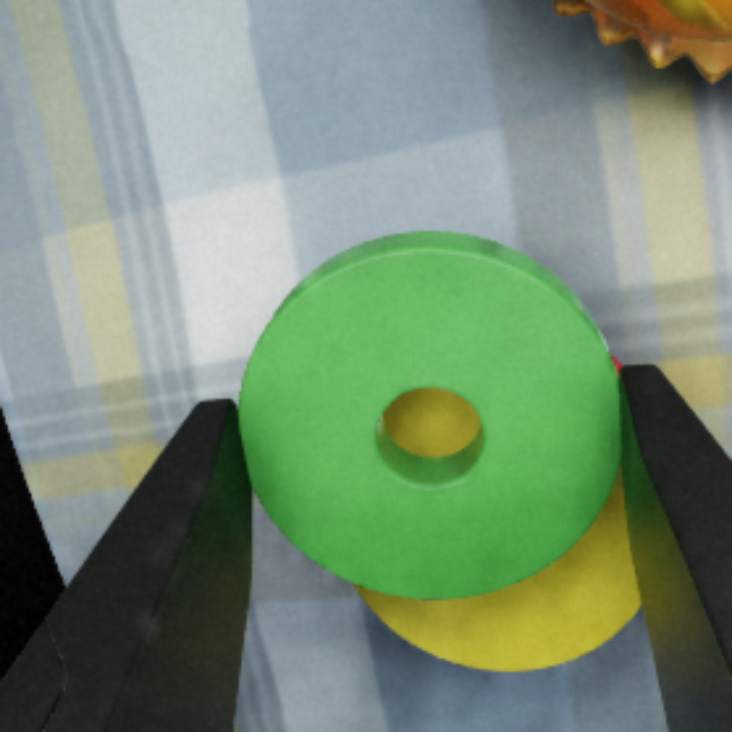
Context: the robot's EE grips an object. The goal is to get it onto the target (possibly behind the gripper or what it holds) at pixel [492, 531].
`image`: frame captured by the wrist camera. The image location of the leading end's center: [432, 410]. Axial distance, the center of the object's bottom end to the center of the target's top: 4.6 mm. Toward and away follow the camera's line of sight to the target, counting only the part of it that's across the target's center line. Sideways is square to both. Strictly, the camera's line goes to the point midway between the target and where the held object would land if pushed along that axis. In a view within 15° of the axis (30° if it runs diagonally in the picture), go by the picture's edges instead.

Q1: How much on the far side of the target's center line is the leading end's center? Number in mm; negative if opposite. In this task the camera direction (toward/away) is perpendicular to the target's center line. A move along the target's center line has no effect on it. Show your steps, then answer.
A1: Leading end at [432, 410], target at [492, 531]
Gap along the axis ≈ 4.6 mm
Pushed straight on, it lands at [440, 398]
Its miss has a component of 97.8 px toward the camera
Scale that way ≈ 7.23 px/mm
Offset = 97.8 / 7.23 = 13.5 mm
=> -13.5
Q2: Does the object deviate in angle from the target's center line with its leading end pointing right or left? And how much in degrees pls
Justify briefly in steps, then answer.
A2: Leading end at [432, 410]
10 mm back along its center line: [429, 446]
If it were straight, that would be at [413, 440]
The difference has a component of 16.8 px right
At about 9.1 px/mm, that's 16.8 / 9.1 = 1.8 mm
Its back end leans asin(1.8 / 10) = 10° that way, so its leading end points left
=> Left, 10°
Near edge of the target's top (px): [566, 383]
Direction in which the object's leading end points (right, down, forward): [0.08, -0.45, 0.89]
